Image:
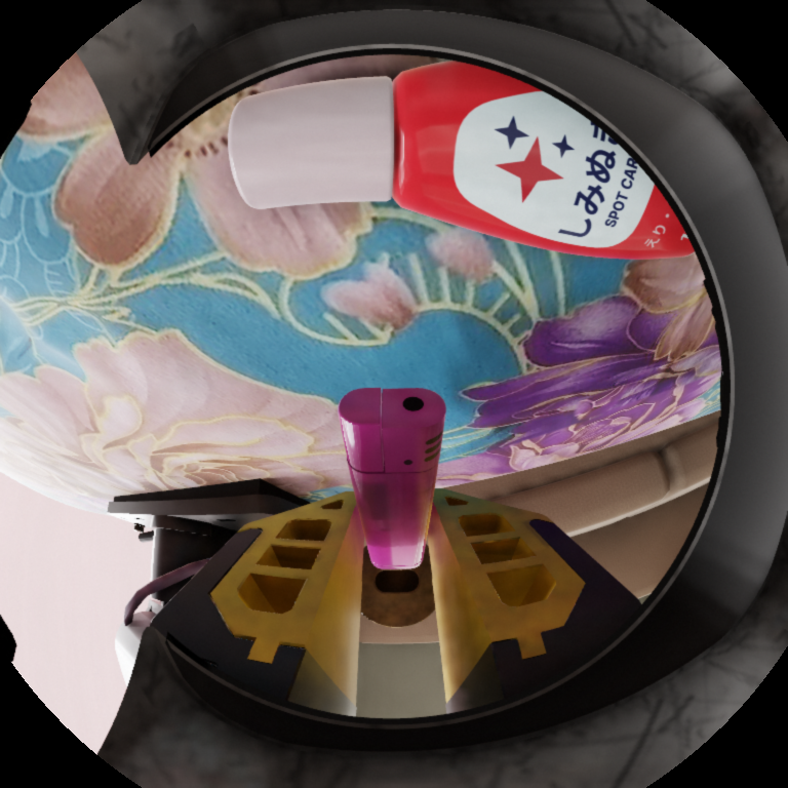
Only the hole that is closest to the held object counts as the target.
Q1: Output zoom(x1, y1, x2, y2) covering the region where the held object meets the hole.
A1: zoom(270, 470, 450, 650)
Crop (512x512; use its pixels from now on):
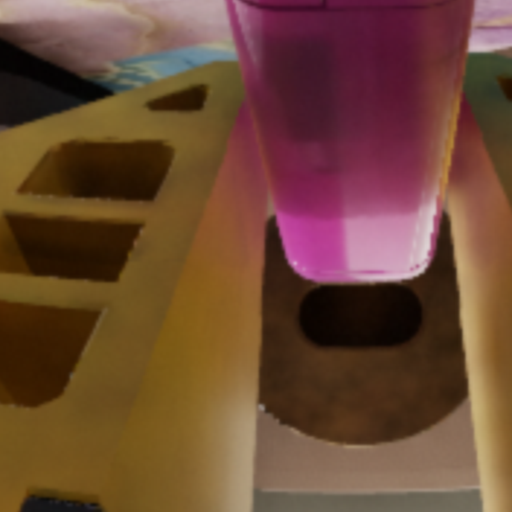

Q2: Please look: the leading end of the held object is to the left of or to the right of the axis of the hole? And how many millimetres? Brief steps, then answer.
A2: Leading end at (360, 247), hole at (360, 316)
Gap along the axis ≈ 20.7 mm
Pushed straight in, it lands at (360, 255)
Its miss has a component of 0.1 px to the right
Scale that way ≈ 6.49 px/mm
Offset = 0.1 / 6.49 = 0.0 mm
So: 0.0 mm

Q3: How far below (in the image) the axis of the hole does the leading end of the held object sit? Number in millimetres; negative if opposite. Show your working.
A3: Leading end at (360, 247), hole at (360, 316)
Gap along the axis ≈ 20.7 mm
Pushed straight in, it lands at (360, 255)
Its miss has a component of 60.8 px toward the top of the picture
Scale that way ≈ 6.17 px/mm
Offset = 60.8 / 6.17 = 9.9 mm
So: -9.9

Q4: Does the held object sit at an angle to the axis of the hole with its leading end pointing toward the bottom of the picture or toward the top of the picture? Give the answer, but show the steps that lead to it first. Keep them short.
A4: Leading end at (360, 247)
50 mm back along its center line: (352, 61)
If it were straight, that would be at (359, 212)
The difference has a component of 155.4 px toward the top of the picture
At about 11.28 px/mm, that's 155.4 / 11.28 = 13.8 mm
Its back end leans asin(13.8 / 50) = 16° that way, so its leading end points toward the bottom of the picture
So: down
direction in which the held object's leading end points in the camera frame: [0.02, 0.75, 0.66]
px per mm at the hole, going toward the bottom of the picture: 6.2
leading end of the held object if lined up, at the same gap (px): (360, 318)
